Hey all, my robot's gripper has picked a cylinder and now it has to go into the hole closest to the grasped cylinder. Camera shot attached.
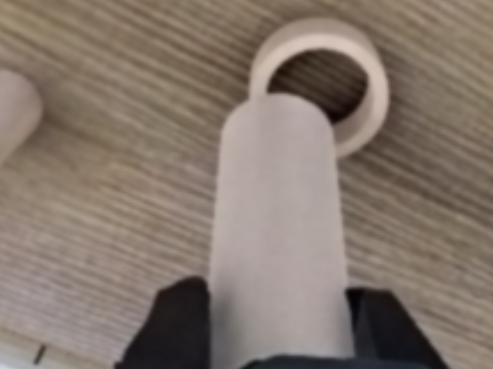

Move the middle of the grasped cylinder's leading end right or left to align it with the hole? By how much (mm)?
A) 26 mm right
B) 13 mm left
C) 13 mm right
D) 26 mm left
C

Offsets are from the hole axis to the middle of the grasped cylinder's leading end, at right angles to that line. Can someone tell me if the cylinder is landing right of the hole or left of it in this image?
It's landing left of it.

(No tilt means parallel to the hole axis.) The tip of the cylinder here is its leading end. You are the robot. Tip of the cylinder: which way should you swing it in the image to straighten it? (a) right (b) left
b

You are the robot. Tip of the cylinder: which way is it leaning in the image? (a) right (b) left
a

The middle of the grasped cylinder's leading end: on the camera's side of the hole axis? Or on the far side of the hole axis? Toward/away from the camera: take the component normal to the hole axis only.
camera's side

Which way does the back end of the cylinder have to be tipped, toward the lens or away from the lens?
Toward the lens
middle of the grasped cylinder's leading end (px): (277, 140)
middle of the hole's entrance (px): (319, 99)
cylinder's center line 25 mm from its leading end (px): (277, 199)
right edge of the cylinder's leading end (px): (333, 136)
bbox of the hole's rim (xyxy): [265, 49, 373, 147]
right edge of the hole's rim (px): (374, 94)
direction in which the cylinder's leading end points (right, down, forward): [-0.06, -0.51, 0.86]
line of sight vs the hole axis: 24°
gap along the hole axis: 30 mm
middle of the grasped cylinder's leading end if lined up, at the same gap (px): (326, 145)
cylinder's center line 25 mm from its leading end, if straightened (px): (279, 187)
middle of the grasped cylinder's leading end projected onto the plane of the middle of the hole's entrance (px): (275, 94)
